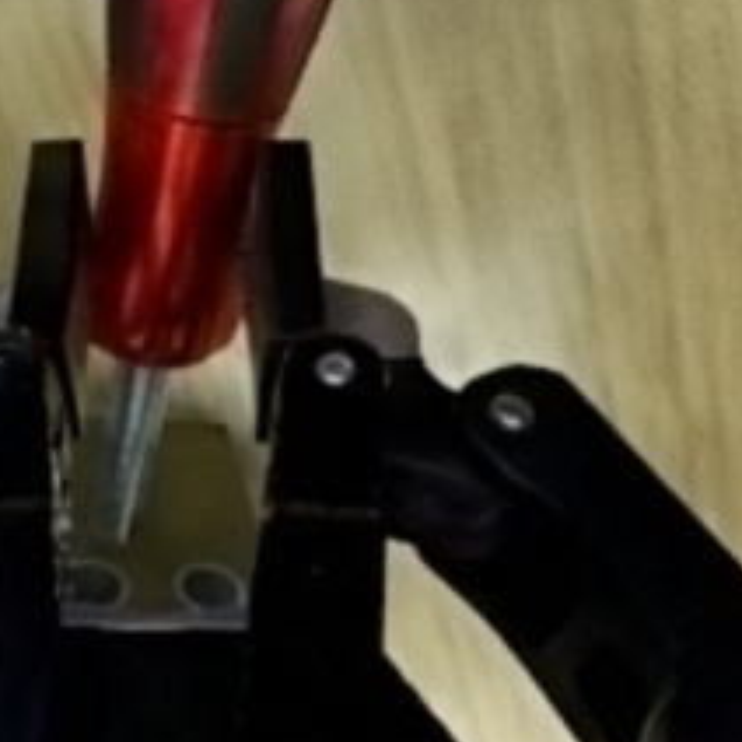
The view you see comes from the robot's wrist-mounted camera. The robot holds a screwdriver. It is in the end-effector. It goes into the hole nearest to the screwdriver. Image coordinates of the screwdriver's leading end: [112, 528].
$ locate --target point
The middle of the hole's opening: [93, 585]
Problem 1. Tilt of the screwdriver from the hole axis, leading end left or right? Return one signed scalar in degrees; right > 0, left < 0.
1
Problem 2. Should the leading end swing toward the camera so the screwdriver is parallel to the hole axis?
yes
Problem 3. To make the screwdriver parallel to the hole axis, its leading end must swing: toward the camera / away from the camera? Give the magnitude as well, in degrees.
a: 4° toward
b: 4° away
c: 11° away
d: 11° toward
a
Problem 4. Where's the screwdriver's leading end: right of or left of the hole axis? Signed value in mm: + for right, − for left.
1.6
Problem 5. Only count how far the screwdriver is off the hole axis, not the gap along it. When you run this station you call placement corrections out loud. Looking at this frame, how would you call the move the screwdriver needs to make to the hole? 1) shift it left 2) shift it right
1
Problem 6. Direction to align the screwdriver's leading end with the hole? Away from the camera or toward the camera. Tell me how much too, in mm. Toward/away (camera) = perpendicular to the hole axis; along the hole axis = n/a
toward, 6.5 mm
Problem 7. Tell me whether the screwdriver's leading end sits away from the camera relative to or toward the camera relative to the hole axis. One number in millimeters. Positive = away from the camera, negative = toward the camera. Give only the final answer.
6.5
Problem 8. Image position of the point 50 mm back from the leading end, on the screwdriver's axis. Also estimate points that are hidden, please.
[150, 327]
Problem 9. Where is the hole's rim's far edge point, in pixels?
[97, 565]
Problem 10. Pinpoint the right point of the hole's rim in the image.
[122, 591]
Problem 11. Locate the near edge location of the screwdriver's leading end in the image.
[109, 545]
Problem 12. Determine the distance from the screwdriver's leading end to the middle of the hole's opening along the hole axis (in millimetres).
10.8 mm
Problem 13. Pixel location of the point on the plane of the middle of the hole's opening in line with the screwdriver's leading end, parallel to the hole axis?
[105, 565]
